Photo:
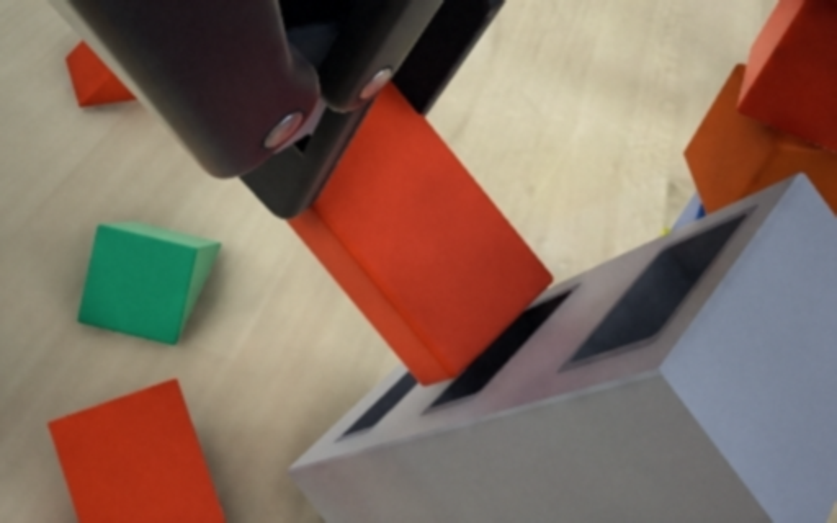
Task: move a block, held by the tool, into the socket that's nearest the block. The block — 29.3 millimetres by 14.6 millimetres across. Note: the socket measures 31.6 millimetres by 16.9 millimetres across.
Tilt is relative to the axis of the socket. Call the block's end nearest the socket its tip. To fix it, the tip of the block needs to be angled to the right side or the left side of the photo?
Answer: It needs to be angled to the left side.

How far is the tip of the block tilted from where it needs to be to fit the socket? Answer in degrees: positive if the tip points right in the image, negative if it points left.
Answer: +2°
